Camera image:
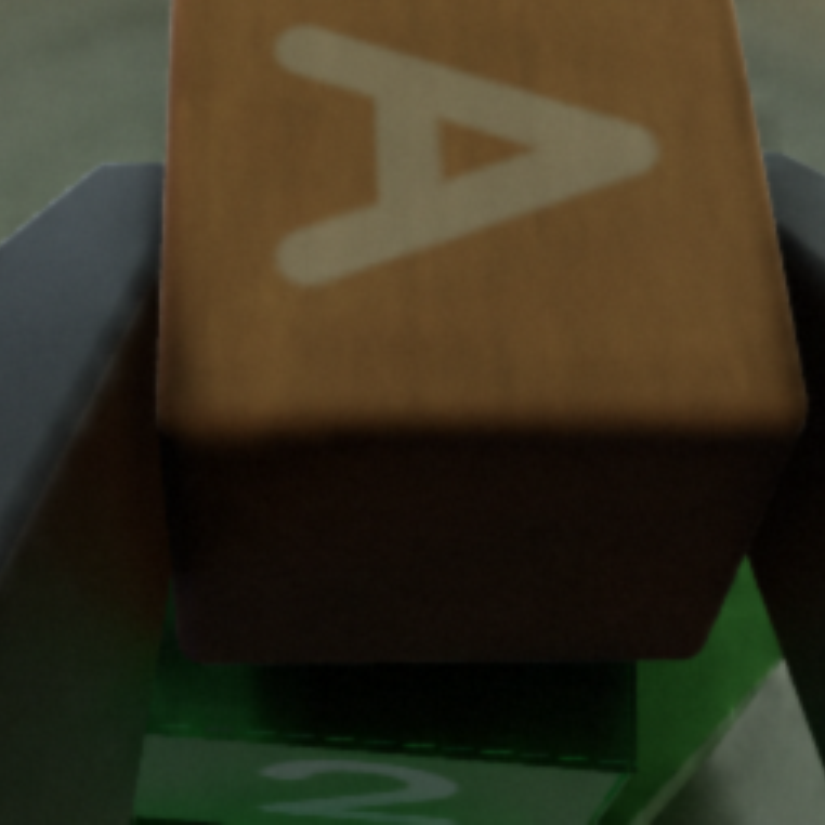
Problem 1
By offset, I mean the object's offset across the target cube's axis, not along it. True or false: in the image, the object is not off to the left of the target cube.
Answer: True
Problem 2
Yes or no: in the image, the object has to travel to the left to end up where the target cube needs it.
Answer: Yes
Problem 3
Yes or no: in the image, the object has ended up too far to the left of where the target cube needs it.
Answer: No
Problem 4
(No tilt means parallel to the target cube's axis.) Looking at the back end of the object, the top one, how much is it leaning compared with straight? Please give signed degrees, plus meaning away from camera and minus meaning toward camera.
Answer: +7°
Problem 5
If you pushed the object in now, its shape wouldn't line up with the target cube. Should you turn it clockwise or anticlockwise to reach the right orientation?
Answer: Turn it clockwise.
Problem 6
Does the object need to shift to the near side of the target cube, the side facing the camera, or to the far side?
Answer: near
